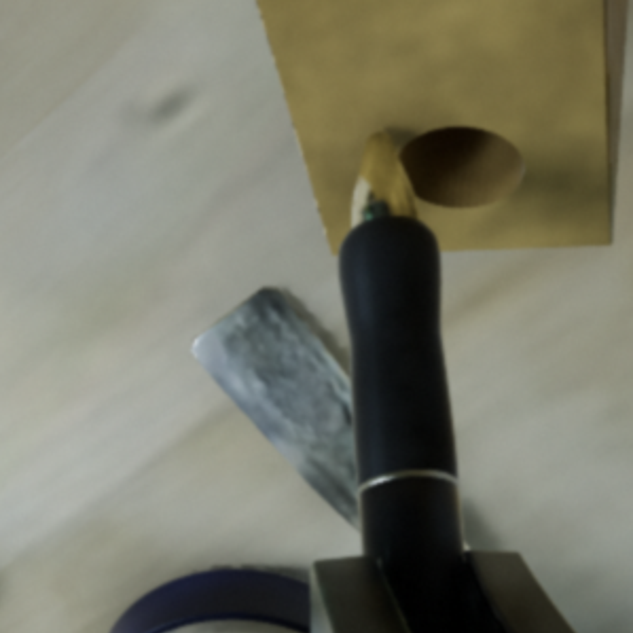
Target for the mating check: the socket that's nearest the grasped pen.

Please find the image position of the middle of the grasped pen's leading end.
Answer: (378, 137)
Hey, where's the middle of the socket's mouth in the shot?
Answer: (459, 168)
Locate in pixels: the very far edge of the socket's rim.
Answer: (453, 208)
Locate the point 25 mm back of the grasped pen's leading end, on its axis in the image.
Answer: (393, 320)
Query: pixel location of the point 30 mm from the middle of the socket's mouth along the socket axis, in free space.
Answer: (436, 375)
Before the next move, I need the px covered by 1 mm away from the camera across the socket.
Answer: 5.2
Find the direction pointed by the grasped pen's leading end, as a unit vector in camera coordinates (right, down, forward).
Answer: [-0.02, -0.95, 0.30]
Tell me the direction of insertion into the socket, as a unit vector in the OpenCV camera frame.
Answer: [0.17, -0.92, 0.36]
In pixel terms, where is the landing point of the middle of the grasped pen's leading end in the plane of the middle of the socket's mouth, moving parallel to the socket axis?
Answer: (379, 129)
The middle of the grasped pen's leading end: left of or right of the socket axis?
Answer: left
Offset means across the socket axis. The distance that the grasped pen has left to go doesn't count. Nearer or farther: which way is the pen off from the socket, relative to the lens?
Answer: Nearer
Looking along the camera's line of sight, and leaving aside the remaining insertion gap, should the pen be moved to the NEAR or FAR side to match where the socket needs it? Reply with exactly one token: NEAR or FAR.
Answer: FAR
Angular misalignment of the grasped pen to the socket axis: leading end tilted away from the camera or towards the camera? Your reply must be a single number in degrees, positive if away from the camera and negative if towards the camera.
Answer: -4.9
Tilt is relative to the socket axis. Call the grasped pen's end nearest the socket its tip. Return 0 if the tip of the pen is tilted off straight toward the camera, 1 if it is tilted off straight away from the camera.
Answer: 0
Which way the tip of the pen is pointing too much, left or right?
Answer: It points too much to the left.
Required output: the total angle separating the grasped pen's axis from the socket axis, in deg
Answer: 11.7
